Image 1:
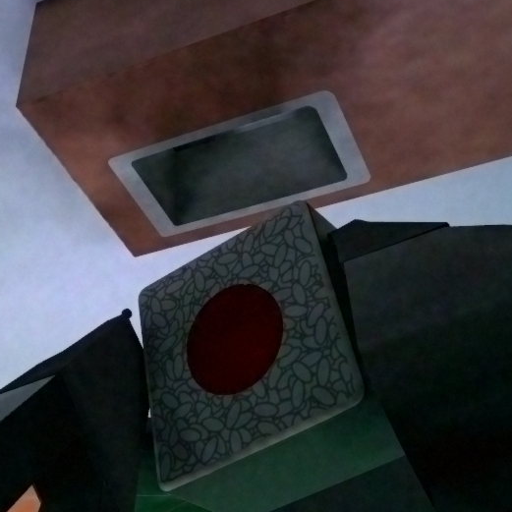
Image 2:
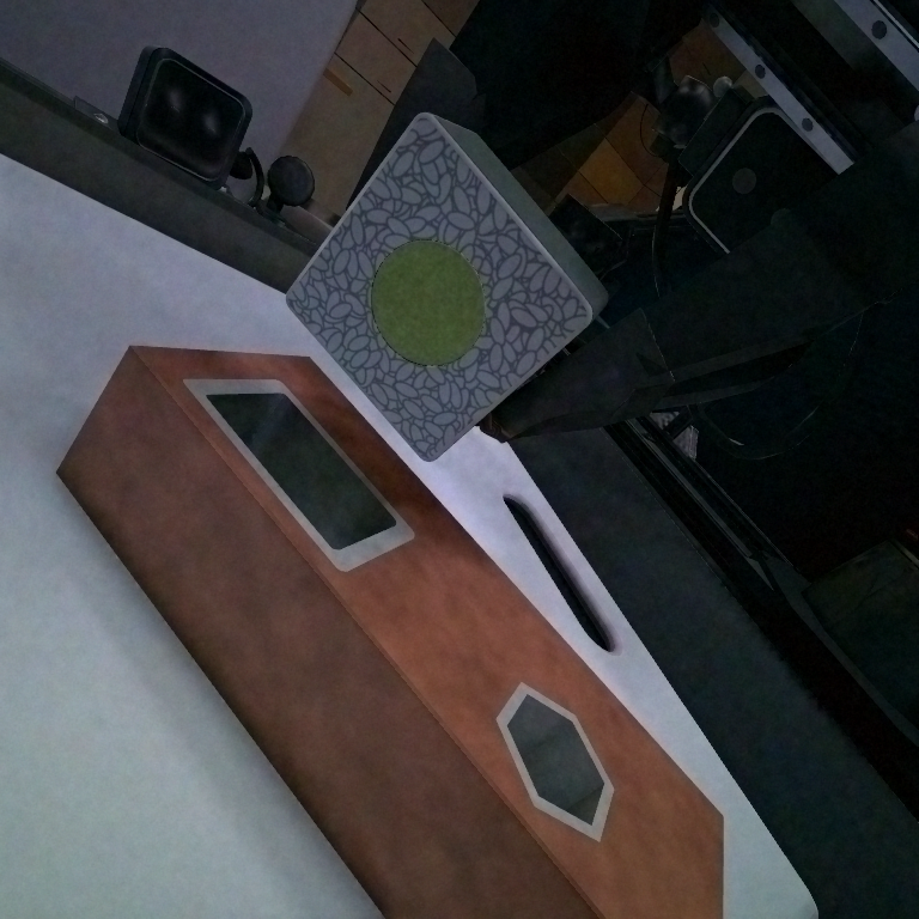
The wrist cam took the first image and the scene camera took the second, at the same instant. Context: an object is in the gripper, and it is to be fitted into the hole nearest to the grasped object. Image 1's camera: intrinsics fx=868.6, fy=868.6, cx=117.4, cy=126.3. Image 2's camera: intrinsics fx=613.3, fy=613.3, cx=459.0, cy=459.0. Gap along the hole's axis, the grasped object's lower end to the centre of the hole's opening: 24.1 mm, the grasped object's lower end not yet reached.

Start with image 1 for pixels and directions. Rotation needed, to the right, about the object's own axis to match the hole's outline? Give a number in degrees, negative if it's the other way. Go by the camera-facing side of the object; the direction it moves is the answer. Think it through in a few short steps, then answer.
Across its leading end, its midline runs from (167, 310) to (331, 219)
Matched to the hole, that would run from (156, 301) to (340, 230)
So it's rolled about 13° to the left
Answer: 13
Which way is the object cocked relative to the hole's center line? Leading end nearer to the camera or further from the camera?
Nearer
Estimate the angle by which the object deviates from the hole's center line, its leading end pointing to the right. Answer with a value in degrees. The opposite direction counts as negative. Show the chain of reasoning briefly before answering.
Leading end at (245, 266)
30 mm back along its center line: (287, 421)
If it were straight, that would be at (256, 421)
The difference has a component of 31.5 px to the right
At about 6.42 px/mm, that's 31.5 / 6.42 = 4.9 mm
Its tail end leans asin(4.9 / 30) = 9° that way, so its leading end points to the left
Answer: -9
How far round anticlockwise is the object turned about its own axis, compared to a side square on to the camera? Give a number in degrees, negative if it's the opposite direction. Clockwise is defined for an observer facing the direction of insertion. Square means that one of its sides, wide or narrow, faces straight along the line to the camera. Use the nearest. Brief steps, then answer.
Across its leading end, its midline runs from (167, 310) to (331, 219)
Square to the camera, that would run from (149, 290) to (344, 242)
So it's rolled about 25° anticlockwise
Answer: 25
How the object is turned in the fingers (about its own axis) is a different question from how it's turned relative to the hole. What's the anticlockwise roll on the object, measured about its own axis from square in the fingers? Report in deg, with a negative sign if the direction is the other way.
11
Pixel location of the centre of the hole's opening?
(239, 170)
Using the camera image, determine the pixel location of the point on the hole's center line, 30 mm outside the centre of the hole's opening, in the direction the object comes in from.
(247, 294)
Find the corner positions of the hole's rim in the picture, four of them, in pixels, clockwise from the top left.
(128, 161), (313, 103), (349, 179), (175, 227)
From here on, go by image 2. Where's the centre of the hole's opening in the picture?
(306, 462)
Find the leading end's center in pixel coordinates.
(379, 371)
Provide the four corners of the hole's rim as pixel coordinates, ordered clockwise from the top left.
(203, 394), (284, 392), (399, 524), (334, 552)
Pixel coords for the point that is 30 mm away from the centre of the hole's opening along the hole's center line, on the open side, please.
(399, 346)
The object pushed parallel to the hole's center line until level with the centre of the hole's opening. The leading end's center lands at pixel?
(307, 463)
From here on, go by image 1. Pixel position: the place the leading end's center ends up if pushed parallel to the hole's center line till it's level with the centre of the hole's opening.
(239, 170)
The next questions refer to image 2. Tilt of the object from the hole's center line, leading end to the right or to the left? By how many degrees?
5 deg left
